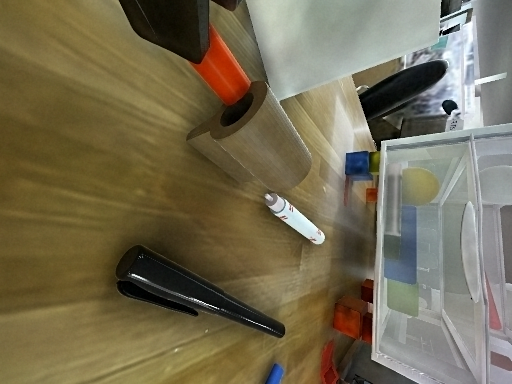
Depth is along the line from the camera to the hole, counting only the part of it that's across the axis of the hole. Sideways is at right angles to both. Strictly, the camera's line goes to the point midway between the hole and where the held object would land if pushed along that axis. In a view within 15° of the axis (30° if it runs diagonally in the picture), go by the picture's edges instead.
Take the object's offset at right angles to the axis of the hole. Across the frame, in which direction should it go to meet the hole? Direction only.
left
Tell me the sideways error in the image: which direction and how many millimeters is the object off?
Right, 5 mm
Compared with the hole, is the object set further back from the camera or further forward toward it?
Further back
